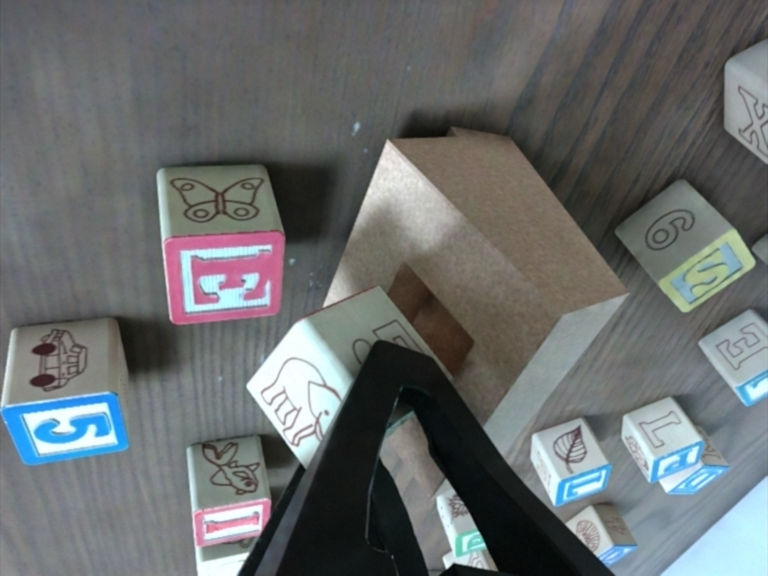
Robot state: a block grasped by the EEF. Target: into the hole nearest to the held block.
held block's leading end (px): [386, 360]
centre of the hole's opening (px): [415, 339]
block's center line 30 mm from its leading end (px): [307, 407]
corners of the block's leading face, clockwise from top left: [380, 282], [457, 377], [391, 434], [324, 346]
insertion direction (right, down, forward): [0.77, -0.17, 0.62]
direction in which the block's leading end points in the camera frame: [0.58, -0.26, 0.77]
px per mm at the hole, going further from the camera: 2.4
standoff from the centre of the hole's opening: 11 mm
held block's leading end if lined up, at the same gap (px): [383, 349]
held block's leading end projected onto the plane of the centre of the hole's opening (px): [418, 350]
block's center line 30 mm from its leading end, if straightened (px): [285, 392]
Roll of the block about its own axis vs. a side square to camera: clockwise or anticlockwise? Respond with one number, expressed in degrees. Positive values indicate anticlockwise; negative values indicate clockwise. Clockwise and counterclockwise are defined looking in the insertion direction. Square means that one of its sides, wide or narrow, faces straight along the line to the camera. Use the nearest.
10.5
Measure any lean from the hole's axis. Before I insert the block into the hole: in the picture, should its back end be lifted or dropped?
Lifted
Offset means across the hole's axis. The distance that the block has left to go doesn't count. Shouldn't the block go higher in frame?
Yes
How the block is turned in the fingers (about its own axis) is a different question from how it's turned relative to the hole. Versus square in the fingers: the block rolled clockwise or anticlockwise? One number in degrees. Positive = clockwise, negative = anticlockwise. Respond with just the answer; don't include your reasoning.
7.1
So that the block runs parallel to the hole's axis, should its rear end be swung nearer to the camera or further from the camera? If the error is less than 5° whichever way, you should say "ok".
further
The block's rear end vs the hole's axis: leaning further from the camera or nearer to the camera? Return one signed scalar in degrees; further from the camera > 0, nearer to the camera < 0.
-11.7
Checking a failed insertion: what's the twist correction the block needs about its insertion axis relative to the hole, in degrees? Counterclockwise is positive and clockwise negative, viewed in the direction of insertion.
11.9°
